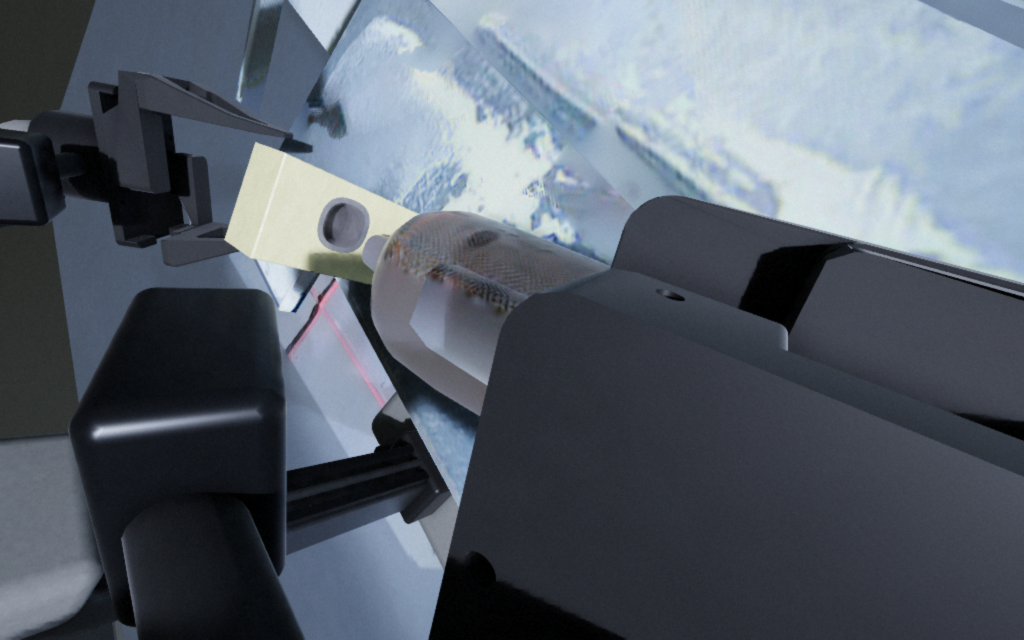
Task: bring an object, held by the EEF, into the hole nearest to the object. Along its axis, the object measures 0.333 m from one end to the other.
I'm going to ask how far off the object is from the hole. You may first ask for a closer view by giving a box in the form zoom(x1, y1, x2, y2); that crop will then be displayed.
zoom(270, 150, 510, 390)
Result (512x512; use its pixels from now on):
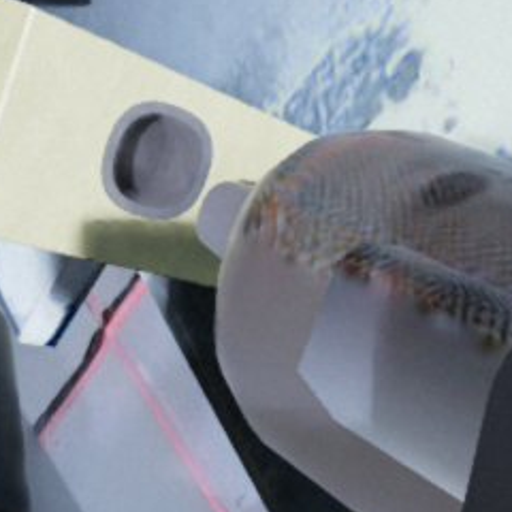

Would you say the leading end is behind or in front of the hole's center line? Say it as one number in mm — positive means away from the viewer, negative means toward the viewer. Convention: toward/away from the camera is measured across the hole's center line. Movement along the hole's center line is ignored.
10.5

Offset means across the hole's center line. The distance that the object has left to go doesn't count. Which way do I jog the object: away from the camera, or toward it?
toward

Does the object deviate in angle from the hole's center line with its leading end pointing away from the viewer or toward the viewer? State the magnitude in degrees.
Toward, 1°

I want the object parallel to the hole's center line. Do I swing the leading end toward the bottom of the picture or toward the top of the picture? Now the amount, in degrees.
Down, 1°
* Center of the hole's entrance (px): [159, 162]
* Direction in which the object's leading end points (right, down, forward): [-0.77, -0.39, 0.51]
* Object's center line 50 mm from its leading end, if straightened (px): [381, 292]
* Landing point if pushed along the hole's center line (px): [188, 196]
